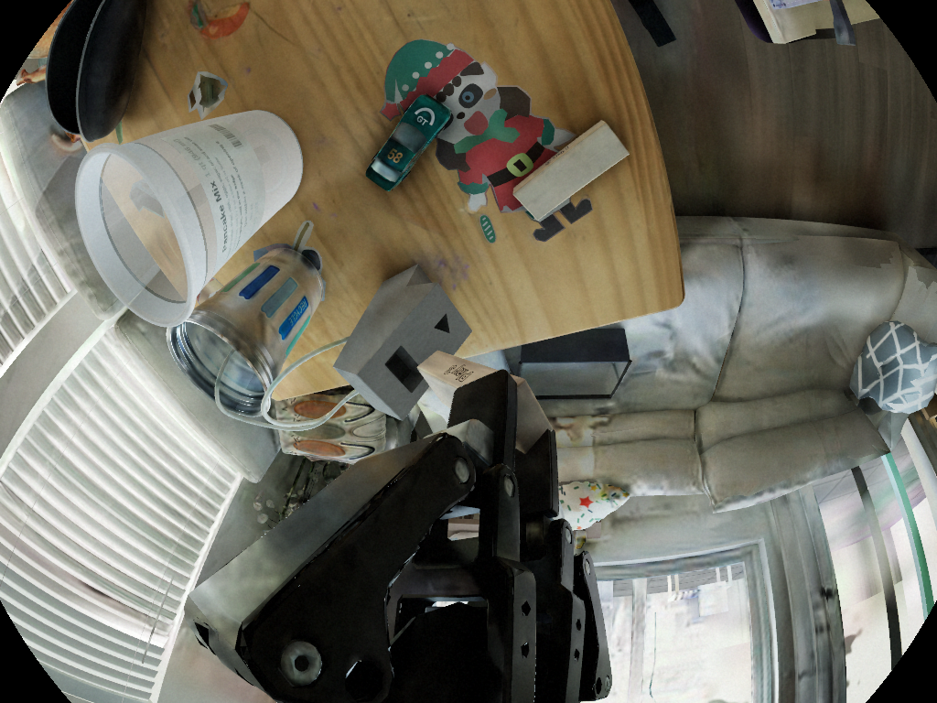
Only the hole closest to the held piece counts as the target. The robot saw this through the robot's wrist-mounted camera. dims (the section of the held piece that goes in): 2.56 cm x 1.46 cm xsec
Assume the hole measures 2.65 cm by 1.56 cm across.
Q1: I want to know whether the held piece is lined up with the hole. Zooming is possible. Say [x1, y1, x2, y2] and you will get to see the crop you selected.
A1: [320, 190, 630, 500]
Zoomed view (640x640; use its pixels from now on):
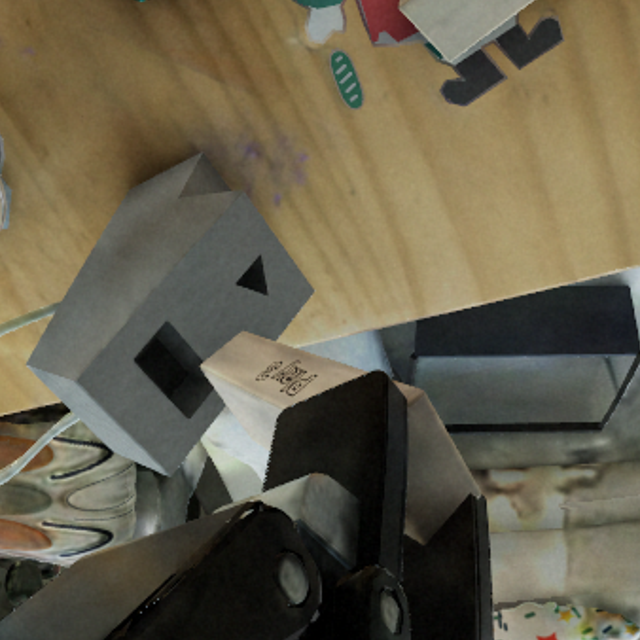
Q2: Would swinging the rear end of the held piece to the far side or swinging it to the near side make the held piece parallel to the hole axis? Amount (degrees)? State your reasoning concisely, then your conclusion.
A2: If it were straight, the held piece would be seen about 38° from end-on
It's seen about 26° from end-on
Its rear end leans 38 - 26 = 12° to the near side, so its leading end points to the far side
=> 12° to the far side
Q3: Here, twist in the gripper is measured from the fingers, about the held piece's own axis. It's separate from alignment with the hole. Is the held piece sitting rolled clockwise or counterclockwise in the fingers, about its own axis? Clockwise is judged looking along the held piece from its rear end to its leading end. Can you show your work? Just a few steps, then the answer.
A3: Across its leading end, its midline runs from (225, 404) to (269, 368)
Square in the fingers, that would run from (228, 407) to (267, 365)
So it's rolled about 8° clockwise
=> Clockwise
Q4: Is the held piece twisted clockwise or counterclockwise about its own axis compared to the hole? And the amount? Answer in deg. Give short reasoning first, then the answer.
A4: Across its leading end, its midline runs from (225, 404) to (269, 368)
Matched to the hole, that would run from (228, 407) to (267, 365)
So it's rolled about 7° clockwise
=> 7° clockwise
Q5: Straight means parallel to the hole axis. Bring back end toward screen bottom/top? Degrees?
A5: Toward screen top, 6°
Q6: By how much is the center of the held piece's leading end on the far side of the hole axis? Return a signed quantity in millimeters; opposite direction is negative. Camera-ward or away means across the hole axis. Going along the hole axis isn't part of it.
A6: -0.2
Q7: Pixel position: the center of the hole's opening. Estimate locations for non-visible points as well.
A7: (178, 370)
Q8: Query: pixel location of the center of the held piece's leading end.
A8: (247, 386)
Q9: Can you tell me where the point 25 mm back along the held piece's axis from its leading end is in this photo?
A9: (291, 407)
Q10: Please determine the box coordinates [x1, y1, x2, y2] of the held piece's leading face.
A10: [197, 329, 294, 441]
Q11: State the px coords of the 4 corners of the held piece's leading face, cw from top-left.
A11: (197, 365), (243, 329), (294, 405), (252, 441)
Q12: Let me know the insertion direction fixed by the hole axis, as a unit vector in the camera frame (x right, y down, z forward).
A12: [-0.66, -0.08, 0.75]
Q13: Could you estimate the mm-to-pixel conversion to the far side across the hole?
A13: 2.9
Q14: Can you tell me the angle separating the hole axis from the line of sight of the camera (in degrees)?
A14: 32
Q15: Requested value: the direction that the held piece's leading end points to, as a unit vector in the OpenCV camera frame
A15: [-0.46, -0.13, 0.88]
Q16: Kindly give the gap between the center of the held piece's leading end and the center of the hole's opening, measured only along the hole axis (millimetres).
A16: 33.8
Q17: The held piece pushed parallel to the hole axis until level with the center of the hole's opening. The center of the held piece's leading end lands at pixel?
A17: (177, 370)
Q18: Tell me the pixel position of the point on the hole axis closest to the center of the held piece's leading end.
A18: (248, 386)
